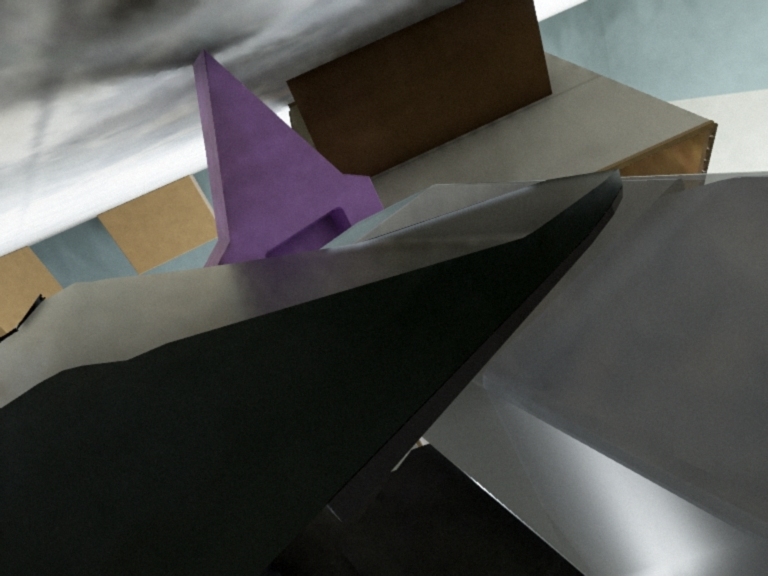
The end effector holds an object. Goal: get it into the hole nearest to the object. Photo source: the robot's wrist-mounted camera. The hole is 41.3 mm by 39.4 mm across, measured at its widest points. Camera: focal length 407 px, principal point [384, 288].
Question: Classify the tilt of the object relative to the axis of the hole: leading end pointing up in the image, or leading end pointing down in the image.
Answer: Up

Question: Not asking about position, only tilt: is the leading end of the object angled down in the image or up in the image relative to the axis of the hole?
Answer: Up

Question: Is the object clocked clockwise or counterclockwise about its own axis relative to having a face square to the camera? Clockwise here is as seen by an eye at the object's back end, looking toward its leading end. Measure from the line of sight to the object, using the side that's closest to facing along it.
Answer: Clockwise

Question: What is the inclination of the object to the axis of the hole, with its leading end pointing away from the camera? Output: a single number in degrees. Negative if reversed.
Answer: 4.4

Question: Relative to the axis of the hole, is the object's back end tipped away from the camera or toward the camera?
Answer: Toward

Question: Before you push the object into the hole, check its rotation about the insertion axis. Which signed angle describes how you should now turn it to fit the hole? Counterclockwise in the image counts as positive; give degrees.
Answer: -2.9°

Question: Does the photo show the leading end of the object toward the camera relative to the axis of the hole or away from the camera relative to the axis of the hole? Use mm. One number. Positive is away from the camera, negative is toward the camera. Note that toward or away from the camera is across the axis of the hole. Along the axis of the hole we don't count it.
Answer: -1.9

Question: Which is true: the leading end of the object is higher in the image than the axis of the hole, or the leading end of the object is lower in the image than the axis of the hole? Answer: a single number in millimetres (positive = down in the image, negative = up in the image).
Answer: 0.7

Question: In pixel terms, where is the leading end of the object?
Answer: [347, 272]

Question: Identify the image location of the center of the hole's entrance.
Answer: [325, 267]

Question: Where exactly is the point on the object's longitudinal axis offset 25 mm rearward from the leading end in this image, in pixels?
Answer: [379, 284]

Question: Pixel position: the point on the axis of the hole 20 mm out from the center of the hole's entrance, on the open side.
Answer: [349, 271]

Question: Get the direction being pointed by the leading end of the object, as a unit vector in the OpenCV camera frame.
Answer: [-0.51, -0.19, 0.84]

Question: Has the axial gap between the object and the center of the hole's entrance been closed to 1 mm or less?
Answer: No

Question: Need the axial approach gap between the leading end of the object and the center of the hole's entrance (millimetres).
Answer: 22.2

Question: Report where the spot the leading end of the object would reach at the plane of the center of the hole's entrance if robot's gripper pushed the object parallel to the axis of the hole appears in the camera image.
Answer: [321, 268]

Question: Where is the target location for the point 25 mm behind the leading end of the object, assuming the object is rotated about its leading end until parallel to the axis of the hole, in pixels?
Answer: [385, 279]
